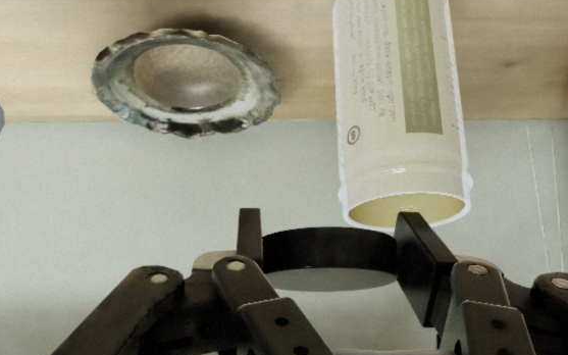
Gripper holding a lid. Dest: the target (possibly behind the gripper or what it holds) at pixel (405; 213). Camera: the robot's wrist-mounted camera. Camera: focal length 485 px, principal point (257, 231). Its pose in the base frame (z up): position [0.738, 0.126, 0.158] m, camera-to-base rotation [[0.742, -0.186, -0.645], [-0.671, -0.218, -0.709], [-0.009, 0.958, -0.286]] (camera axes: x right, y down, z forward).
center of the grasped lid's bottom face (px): (323, 246)
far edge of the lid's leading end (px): (329, 260)
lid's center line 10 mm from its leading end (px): (324, 273)
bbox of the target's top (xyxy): [342, 191, 472, 231]
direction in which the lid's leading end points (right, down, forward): [0.01, -0.96, 0.27]

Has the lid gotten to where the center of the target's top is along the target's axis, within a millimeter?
no
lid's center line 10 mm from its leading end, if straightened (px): (324, 273)
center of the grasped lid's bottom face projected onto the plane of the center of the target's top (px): (322, 211)

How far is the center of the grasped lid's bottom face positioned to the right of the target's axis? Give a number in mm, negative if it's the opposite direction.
-29

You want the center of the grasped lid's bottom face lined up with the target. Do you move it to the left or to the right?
right

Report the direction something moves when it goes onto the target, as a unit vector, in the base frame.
[0.00, 0.00, -1.00]

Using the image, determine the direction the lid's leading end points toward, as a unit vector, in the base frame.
[0.01, 0.01, -1.00]

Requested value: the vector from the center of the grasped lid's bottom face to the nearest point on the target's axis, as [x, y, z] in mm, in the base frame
[21.5, -21.9, 0.0]

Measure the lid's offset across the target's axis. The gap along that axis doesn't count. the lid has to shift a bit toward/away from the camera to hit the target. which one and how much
away, 9 mm

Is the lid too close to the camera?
Yes.
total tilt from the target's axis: 1°
